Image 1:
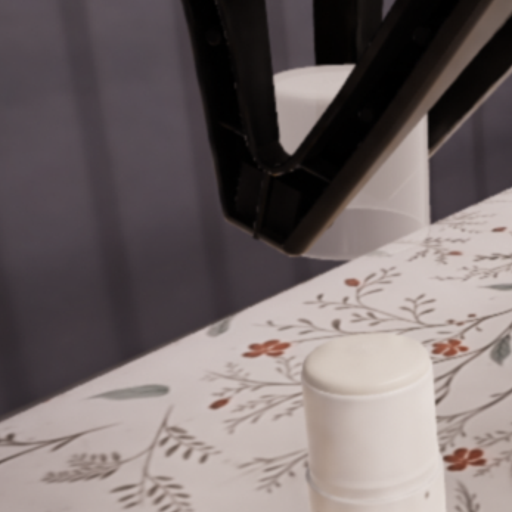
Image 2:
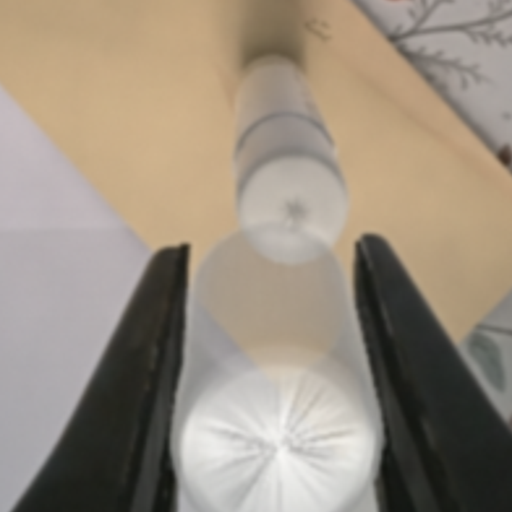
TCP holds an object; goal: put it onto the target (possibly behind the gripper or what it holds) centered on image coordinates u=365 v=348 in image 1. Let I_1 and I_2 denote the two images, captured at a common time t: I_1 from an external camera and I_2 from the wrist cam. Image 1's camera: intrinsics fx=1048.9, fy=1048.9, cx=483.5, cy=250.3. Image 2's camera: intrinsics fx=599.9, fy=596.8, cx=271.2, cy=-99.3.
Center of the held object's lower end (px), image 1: (350, 232)
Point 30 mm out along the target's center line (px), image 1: (351, 185)
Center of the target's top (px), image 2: (294, 212)
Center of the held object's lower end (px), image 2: (269, 301)
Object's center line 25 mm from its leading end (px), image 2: (278, 445)
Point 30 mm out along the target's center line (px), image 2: (311, 306)
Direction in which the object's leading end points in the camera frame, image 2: [-0.04, -0.01, 1.00]
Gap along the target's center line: 23.8 mm
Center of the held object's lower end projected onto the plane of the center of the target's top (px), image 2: (264, 227)
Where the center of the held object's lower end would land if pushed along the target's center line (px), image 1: (361, 364)
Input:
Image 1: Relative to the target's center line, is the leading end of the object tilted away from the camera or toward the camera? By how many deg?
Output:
Away, 2°
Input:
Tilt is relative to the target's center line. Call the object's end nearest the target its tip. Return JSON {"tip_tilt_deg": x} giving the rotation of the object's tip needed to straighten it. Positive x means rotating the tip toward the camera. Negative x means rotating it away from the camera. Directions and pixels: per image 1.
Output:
{"tip_tilt_deg": 2}
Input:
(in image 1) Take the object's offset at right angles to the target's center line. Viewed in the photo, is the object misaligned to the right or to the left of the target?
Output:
Left
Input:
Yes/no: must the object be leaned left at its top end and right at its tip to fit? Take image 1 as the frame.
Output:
yes
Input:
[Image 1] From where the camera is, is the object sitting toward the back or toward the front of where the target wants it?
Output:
front
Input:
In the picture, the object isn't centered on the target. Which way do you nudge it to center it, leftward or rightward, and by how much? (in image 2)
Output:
Rightward, 6.2 mm
